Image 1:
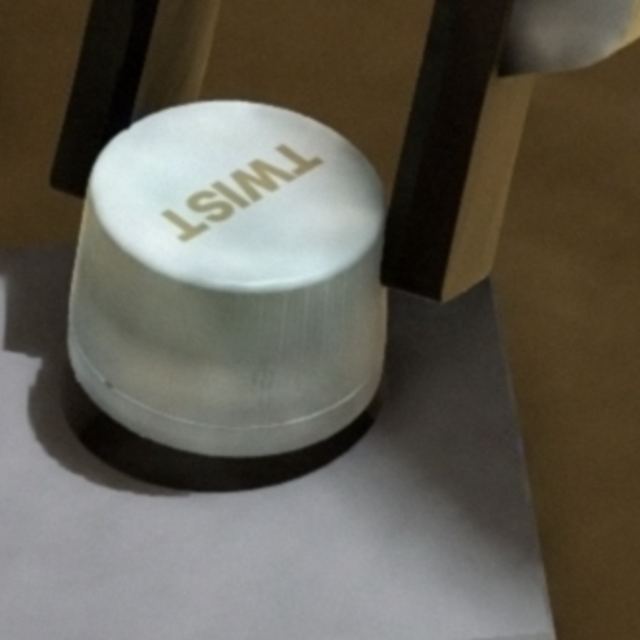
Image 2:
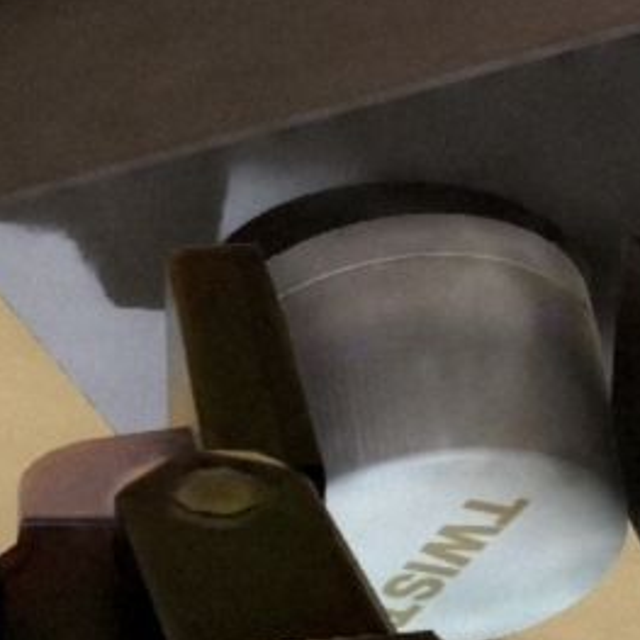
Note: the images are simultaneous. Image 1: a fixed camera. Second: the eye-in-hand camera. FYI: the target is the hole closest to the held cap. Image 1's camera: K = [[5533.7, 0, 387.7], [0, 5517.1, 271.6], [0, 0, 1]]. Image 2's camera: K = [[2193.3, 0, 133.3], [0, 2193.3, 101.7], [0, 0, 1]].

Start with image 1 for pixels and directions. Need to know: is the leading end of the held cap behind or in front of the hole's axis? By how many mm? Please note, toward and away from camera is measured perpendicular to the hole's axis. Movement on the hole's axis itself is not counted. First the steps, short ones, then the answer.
Image 1: leading end at (225, 349), hole at (223, 383)
Image 2: leading end at (396, 335), hole at (392, 302)
Let g be the gap along the axis, d the offset away from image 1's camera, and s the offset to the right in image 1
s ≈ 0.5 mm
In image 1 it looks 3.4 mm out along the axis: 0.74 g + 0.67 d = 3.4
In image 2 it looks 2.7 mm out along the axis: 0.8 g - 0.57 d - 0.18 s = 2.7
Solving: g = 4.0 mm, d = 0.7 mm
Final answer: Behind, 0.7 mm
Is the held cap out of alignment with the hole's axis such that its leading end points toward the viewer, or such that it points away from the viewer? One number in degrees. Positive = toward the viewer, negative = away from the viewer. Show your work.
If it were straight, the held cap would be seen about 48° from end-on
It's seen about 47° from end-on
Its rear end leans 48 - 47 = 1° toward the viewer, so its leading end points away from the viewer
Final answer: -1
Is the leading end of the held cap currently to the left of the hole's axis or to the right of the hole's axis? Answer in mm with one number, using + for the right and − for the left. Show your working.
Leading end at (225, 349), hole at (223, 383)
Gap along the axis ≈ 4.0 mm
Pushed straight in, it lands at (227, 378)
Its miss has a component of 4.4 px to the right
Scale that way ≈ 9.78 px/mm
Offset = 4.4 / 9.78 = 0.4 mm
Final answer: 0.4
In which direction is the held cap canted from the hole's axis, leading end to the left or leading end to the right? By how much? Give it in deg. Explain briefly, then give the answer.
Leading end at (225, 349)
20 mm back along its center line: (240, 202)
If it were straight, that would be at (215, 199)
The difference has a component of 24.6 px to the right
At about 10.05 px/mm, that's 24.6 / 10.05 = 2.4 mm
Its rear end leans asin(2.4 / 20) = 7° that way, so its leading end points to the left
Final answer: Left, 7°
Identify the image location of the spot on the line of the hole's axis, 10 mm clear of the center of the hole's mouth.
(218, 310)
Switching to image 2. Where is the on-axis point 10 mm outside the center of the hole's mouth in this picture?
(396, 400)
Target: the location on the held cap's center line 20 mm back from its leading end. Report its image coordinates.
(438, 541)
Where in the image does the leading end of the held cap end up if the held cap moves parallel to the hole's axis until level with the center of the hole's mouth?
(395, 296)
